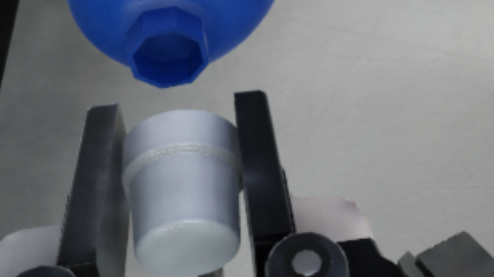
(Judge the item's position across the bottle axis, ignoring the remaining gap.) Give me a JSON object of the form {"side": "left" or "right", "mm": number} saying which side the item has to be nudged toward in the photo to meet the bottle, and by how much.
{"side": "left", "mm": 2.2}
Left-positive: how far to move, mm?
2.2 mm
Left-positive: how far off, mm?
-2.2 mm
